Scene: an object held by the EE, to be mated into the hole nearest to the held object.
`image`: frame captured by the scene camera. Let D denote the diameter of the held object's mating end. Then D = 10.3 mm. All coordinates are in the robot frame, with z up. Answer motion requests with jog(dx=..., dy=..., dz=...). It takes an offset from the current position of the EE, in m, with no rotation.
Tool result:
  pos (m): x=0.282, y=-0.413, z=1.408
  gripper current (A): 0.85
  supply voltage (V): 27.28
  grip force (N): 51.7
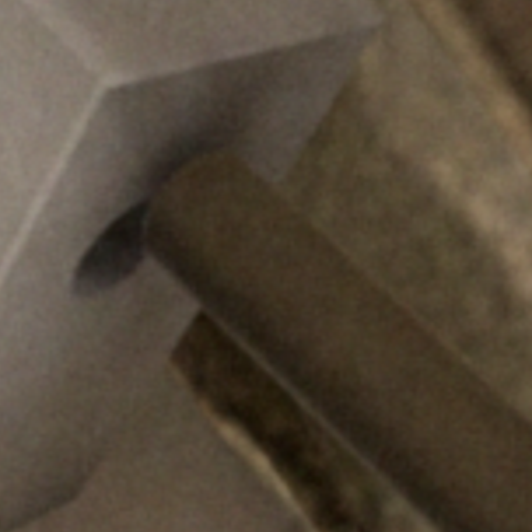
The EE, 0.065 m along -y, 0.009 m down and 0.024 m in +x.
jog(dx=0.024, dy=-0.065, dz=-0.009)
